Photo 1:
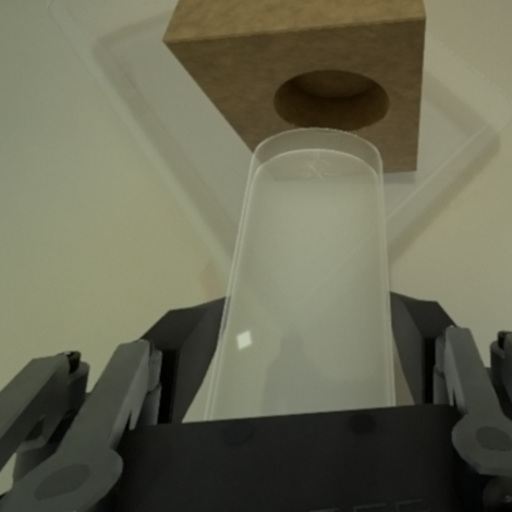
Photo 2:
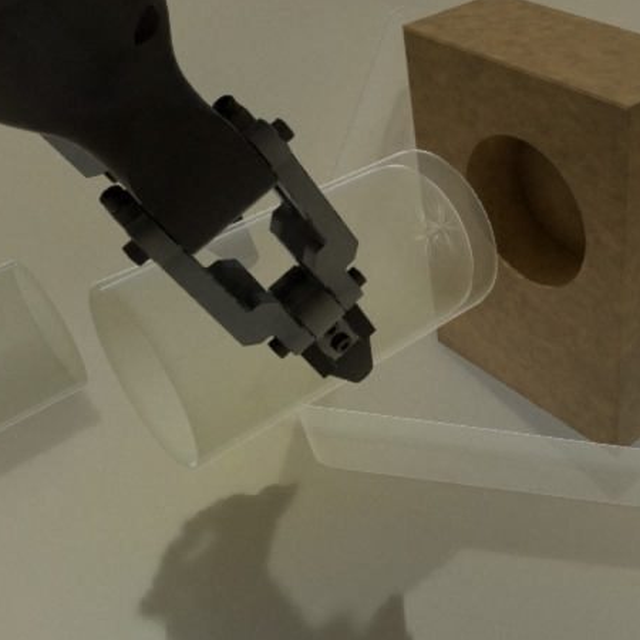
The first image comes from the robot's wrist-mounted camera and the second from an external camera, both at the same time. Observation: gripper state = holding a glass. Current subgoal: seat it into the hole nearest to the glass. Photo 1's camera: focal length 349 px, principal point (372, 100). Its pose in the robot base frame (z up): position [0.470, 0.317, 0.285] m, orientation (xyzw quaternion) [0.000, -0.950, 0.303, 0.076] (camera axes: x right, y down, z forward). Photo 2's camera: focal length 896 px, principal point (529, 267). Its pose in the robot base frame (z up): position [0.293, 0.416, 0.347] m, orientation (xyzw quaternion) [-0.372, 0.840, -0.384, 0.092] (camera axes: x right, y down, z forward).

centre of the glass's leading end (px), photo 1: (318, 157)
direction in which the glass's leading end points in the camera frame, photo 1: [-0.04, -0.81, 0.58]
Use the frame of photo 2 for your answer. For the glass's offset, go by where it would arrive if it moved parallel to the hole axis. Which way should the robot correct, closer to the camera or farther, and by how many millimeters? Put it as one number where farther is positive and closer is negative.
+2.9 mm
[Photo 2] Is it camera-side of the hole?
Yes.
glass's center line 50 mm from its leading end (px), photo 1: (312, 266)
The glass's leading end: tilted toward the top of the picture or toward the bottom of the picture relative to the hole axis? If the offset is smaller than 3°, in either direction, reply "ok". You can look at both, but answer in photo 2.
ok
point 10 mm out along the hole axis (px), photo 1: (332, 121)
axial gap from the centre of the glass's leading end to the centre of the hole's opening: 36.5 mm
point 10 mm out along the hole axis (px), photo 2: (504, 223)
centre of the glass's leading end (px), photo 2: (444, 225)
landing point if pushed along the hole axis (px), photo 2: (514, 188)
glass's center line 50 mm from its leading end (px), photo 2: (332, 282)
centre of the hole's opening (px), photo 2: (522, 213)
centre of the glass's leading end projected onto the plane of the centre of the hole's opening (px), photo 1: (321, 97)
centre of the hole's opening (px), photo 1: (332, 106)
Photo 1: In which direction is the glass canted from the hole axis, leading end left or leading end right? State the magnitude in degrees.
right, 0.7°
